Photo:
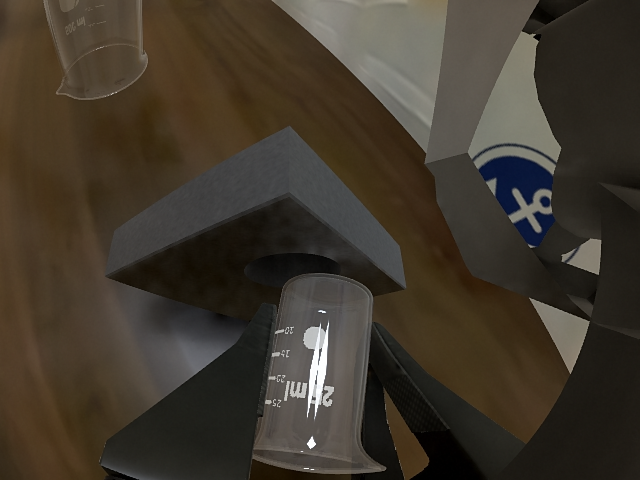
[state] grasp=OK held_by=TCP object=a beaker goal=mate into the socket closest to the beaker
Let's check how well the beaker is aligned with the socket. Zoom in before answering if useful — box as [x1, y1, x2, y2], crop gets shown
[160, 180, 460, 480]
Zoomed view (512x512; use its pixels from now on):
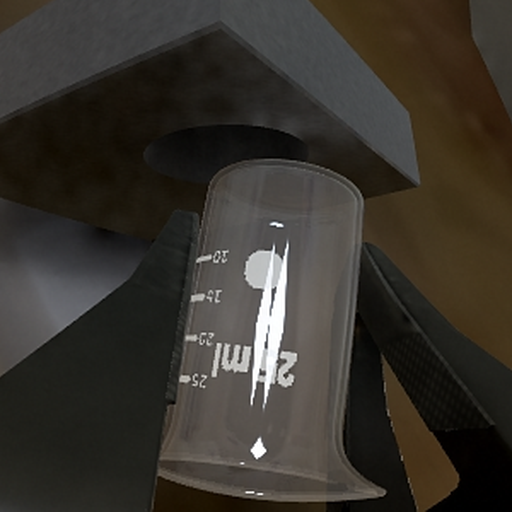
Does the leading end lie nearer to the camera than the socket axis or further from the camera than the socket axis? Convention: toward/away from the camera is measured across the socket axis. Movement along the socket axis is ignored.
further
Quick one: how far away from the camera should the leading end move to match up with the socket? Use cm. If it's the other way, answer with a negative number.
-0.44
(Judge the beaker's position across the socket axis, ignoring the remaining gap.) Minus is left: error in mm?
12.4 mm
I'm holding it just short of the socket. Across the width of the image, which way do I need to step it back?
To the left.
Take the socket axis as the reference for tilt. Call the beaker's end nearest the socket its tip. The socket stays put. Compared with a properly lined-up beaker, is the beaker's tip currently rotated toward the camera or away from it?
The tip is rotated 5° away from the camera.
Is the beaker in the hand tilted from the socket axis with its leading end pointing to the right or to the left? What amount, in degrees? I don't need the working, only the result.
right, 11°
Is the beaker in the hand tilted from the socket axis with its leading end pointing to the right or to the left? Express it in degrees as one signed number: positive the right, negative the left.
11
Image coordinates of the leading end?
(288, 186)
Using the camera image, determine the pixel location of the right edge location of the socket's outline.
(309, 154)
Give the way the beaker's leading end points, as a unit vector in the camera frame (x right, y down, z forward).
[0.13, -0.85, 0.51]
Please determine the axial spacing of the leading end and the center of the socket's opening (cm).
0.52 cm
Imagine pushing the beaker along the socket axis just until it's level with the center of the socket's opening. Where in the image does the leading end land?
(286, 163)
